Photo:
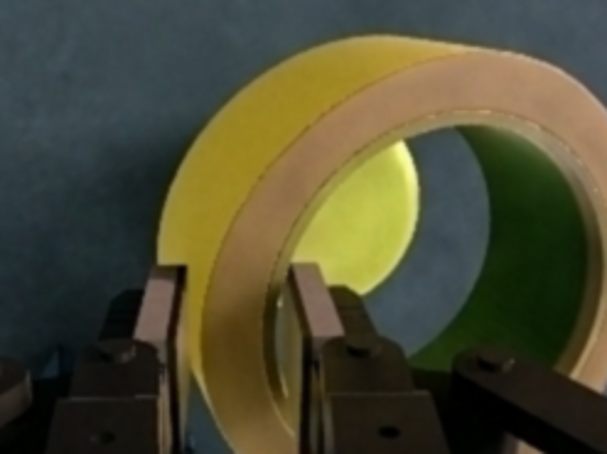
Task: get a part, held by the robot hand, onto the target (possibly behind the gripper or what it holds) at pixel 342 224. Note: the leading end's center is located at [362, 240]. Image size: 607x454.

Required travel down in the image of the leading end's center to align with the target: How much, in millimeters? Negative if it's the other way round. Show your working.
Leading end at [362, 240], target at [342, 224]
Gap along the axis ≈ 3.5 mm
Pushed straight on, it lands at [357, 236]
Its miss has a component of 12.4 px down in the image
Scale that way ≈ 3.78 px/mm
Offset = 12.4 / 3.78 = 3.3 mm
Answer: -3.3

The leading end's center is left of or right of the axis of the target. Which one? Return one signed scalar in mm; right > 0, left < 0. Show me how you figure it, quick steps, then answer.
Leading end at [362, 240], target at [342, 224]
Gap along the axis ≈ 3.5 mm
Pushed straight on, it lands at [357, 236]
Its miss has a component of 15.7 px right
Scale that way ≈ 3.67 px/mm
Offset = 15.7 / 3.67 = 4.3 mm
Answer: 4.3

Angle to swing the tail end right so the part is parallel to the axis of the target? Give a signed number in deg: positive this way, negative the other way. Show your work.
Leading end at [362, 240]
30 mm back along its center line: [414, 279]
If it were straight, that would be at [409, 275]
The difference has a component of 5.6 px right
At about 4.14 px/mm, that's 5.6 / 4.14 = 1.4 mm
Its tail end leans asin(1.4 / 30) = 3° that way, so its leading end points left
Answer: -3
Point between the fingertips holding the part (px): [236, 324]
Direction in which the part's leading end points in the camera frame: [-0.22, -0.29, 0.93]
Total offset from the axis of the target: 5.4 mm
